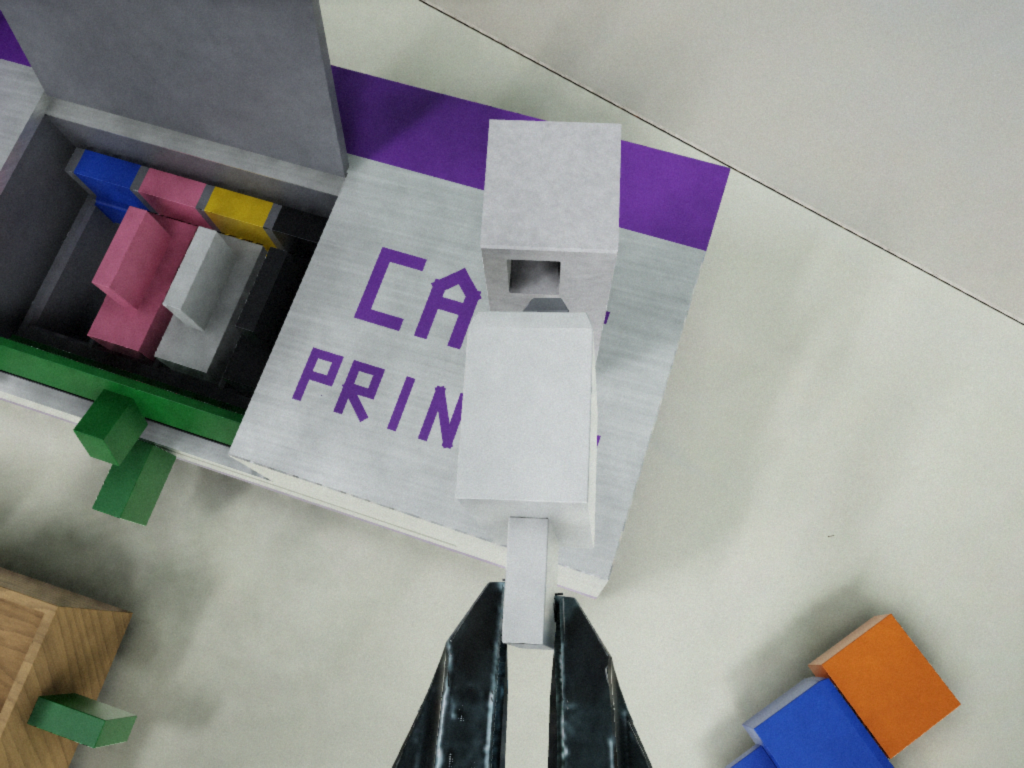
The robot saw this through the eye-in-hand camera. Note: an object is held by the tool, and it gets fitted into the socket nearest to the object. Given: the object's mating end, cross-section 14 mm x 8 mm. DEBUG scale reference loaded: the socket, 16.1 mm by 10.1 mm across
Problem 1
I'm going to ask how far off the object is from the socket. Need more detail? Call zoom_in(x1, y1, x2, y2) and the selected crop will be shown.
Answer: zoom_in(340, 150, 830, 640)
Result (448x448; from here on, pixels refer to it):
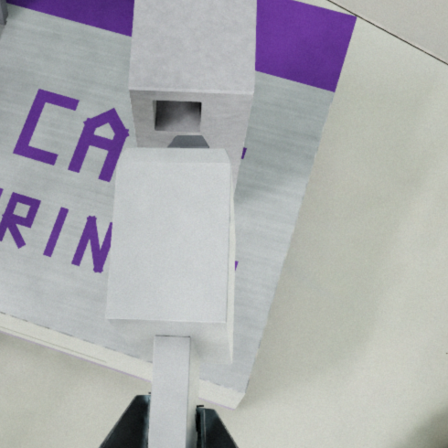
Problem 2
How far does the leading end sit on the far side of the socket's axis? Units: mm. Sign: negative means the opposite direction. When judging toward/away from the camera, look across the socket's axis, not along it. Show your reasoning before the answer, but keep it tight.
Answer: Leading end at [191, 145], socket at [177, 117]
Gap along the axis ≈ 9.9 mm
Pushed straight in, it lands at [193, 100]
Its miss has a component of 17.7 px nearer to the camera
Scale that way ≈ 2.0 px/mm
Offset = 17.7 / 2.0 = 8.8 mm
Answer: -8.8
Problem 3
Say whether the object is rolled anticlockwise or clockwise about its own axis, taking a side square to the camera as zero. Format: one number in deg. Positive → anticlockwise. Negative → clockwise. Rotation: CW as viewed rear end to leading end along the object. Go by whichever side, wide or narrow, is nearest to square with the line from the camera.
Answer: 5
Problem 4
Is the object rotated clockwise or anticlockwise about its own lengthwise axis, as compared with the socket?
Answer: Anticlockwise
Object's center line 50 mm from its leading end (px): [179, 403]
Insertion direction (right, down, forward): [0.06, -0.96, 0.29]
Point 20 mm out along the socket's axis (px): [172, 206]
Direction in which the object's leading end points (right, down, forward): [0.06, -0.95, 0.31]
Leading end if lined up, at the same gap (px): [174, 160]
